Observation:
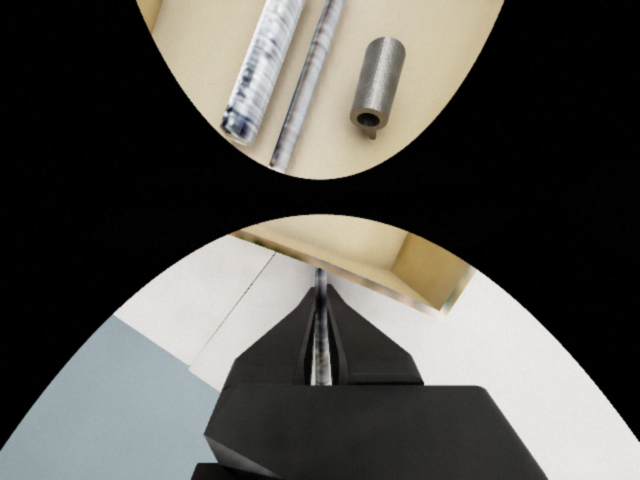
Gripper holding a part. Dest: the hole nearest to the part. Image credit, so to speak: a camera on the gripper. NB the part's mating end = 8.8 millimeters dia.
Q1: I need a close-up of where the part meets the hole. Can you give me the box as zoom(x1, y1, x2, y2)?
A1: zoom(190, 60, 470, 340)
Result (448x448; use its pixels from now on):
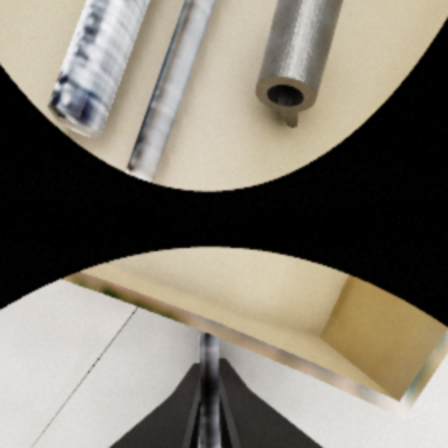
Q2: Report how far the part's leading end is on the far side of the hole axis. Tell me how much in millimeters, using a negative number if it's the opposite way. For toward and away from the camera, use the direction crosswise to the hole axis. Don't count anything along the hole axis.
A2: 6.8
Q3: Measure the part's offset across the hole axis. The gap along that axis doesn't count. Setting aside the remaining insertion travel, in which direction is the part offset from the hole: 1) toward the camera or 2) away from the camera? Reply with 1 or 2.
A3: 2
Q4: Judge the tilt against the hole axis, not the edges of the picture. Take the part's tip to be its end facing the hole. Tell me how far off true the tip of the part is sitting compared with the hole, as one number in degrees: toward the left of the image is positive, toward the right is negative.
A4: 15°
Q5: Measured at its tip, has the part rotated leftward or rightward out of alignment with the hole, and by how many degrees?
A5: Leftward, 15°
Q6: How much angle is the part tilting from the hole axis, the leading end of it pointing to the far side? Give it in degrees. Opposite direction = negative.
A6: 3
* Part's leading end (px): (208, 332)
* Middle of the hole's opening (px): (285, 96)
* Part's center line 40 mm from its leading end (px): (210, 425)
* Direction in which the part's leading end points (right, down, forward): [-0.02, -1.00, -0.02]
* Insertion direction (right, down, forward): [0.24, -0.97, -0.09]
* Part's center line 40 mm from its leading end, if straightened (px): (186, 418)
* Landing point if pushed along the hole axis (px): (267, 102)
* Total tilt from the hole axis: 16 degrees
